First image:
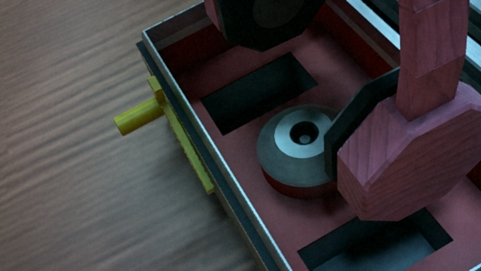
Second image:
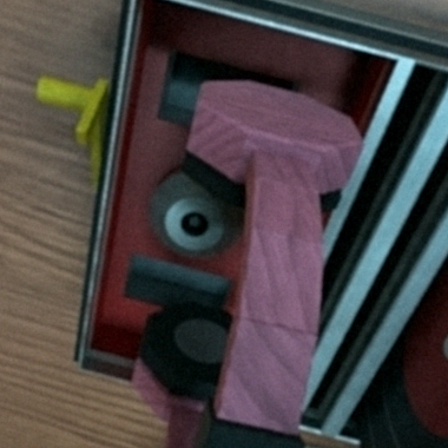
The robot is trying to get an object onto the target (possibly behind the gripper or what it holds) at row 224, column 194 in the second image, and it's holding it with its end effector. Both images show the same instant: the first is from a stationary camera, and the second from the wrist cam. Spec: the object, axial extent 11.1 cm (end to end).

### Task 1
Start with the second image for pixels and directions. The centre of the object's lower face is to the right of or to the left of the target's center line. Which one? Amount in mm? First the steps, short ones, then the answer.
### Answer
Leading end at (228, 235), target at (194, 224)
Gap along the axis ≈ 7.7 mm
Pushed straight on, it lands at (230, 225)
Its miss has a component of 35.2 px to the right
Scale that way ≈ 2.66 px/mm
Offset = 35.2 / 2.66 = 13.2 mm
Final answer: right, 13.2 mm

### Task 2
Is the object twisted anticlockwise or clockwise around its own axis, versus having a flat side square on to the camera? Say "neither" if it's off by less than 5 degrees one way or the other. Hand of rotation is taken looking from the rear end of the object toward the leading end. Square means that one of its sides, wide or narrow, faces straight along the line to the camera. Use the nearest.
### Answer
clockwise

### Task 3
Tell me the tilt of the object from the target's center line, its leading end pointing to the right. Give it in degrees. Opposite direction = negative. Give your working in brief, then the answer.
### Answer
Leading end at (228, 235)
50 mm back along its center line: (225, 326)
If it were straight, that would be at (216, 321)
The difference has a component of 10.1 px to the right
At about 3.58 px/mm, that's 10.1 / 3.58 = 2.8 mm
Its rear end leans asin(2.8 / 50) = 3° that way, so its leading end points to the left
Final answer: -3

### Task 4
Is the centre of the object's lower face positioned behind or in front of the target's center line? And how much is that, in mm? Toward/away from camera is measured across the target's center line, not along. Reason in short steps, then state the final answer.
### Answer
The second image: leading end at (228, 235), target at (194, 224)
The first image: leading end at (327, 97), target at (304, 133)
Let g be the gap along the axis, d the offset away from the second image's camera, and s the offset to the right in the second image
s ≈ 13.2 mm
In the second image it looks 0.6 mm out along the axis: 0.48 g + 0.88 d - 0.06 s = 0.6
In the first image it looks 11.2 mm out along the axis: 0.59 g - 0.72 d + 0.36 s = 11.2
Solving: g = 7.7 mm, d = -2.6 mm
Final answer: in front, 2.6 mm

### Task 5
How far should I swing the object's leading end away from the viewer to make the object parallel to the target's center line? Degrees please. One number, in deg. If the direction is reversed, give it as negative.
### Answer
1

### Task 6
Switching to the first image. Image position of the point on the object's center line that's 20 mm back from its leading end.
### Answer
(326, 58)

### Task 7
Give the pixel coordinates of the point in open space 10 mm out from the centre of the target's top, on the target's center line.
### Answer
(301, 116)

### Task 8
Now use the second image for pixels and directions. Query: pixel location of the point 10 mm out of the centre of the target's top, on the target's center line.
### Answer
(190, 237)

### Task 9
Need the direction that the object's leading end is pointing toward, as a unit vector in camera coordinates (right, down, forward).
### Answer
[0.09, -0.56, 0.82]

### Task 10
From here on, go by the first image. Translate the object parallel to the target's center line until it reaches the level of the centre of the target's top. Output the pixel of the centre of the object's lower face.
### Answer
(329, 110)
